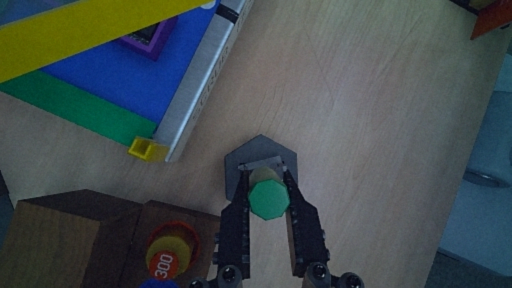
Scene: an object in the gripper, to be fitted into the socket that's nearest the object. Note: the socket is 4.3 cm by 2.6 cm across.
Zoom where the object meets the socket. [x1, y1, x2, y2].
[210, 90, 360, 240]
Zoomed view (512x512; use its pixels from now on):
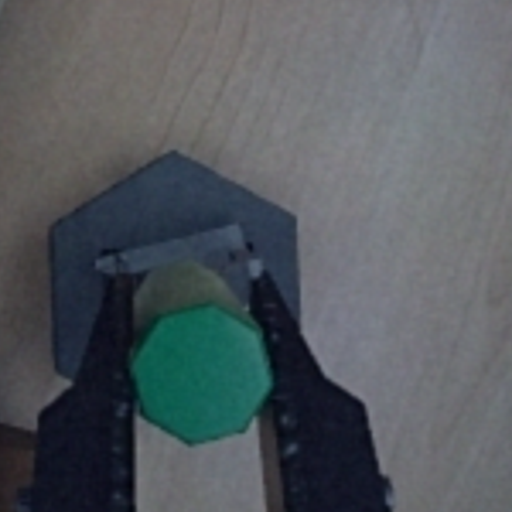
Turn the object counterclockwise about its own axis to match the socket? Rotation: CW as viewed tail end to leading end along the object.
no
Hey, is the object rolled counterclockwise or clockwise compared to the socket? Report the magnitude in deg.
12° counterclockwise
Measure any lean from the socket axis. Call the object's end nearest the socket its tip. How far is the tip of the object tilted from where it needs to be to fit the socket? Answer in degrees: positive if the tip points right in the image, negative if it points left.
+7°
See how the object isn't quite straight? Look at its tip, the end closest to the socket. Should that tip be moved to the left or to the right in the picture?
Left
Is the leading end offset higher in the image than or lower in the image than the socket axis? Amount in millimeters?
3.2 mm higher
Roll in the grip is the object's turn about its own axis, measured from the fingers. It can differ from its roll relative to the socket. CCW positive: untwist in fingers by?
-13°
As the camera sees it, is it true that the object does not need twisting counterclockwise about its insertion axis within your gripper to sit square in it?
Yes
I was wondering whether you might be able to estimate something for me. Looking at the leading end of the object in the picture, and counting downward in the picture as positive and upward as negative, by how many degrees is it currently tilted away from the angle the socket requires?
-3°
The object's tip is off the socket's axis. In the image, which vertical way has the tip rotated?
Up
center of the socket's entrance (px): [179, 293]
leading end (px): [176, 282]
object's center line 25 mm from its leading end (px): [179, 294]
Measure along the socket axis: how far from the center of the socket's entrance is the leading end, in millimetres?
Unclear when looking along the axis: probably 0 to 21 mm. A side view would settle it.
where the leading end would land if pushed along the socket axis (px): [173, 281]
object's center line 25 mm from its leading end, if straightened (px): [193, 288]
